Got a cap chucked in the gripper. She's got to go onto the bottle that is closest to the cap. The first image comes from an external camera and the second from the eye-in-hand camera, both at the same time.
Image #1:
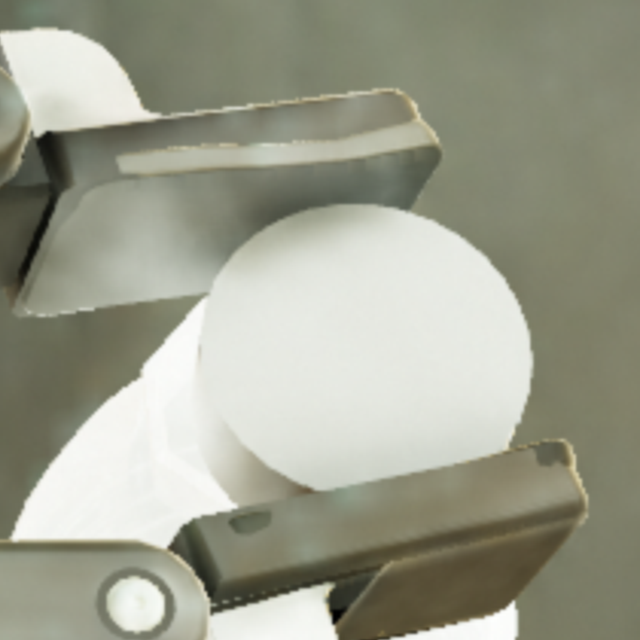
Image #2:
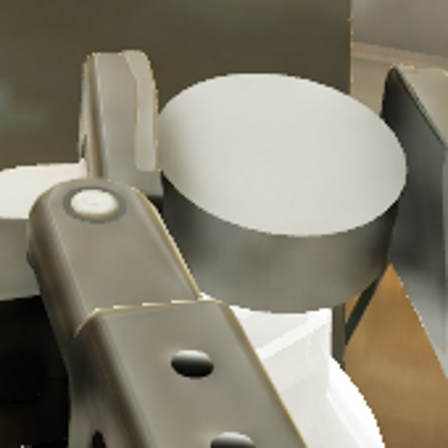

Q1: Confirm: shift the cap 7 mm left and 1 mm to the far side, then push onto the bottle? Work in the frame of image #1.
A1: No. Tilt the cap's rear end 4° left, pivoting on its lower end. Then make that move, and guide it straight on.
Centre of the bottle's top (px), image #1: [270, 397]
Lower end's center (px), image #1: [349, 407]
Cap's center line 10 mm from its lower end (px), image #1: [364, 357]
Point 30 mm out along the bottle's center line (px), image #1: [279, 232]
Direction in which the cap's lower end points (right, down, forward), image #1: [-0.13, 0.51, 0.85]
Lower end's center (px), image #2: [265, 224]
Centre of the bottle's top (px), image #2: [231, 276]
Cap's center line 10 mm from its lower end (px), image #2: [276, 161]
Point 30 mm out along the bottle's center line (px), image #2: [259, 85]
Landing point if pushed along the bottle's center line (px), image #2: [262, 238]
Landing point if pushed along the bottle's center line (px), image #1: [348, 418]
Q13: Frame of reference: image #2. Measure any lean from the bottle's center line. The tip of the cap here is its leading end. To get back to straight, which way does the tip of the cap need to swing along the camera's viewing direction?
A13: Away from the camera
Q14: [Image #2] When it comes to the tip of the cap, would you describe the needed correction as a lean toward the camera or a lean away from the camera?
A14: Away
